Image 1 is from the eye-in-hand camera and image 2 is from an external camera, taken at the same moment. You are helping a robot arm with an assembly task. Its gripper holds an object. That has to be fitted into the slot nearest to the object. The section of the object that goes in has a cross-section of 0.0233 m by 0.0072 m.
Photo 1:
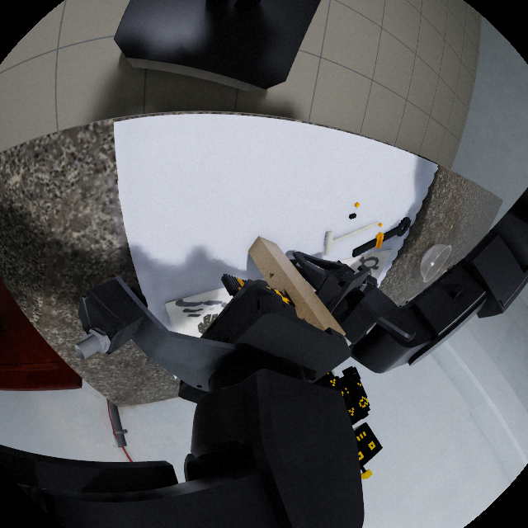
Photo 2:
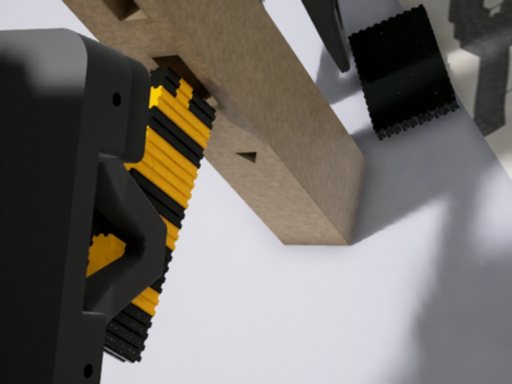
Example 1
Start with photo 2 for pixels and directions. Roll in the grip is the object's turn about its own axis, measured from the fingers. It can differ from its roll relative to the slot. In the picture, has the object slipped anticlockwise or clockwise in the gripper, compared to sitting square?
anticlockwise
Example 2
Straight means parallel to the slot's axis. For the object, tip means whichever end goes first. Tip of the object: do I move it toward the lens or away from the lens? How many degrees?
Away from the lens, 2°
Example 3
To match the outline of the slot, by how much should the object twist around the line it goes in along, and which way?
Clockwise, 7°.
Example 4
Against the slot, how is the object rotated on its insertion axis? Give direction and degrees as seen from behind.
Anticlockwise 7°
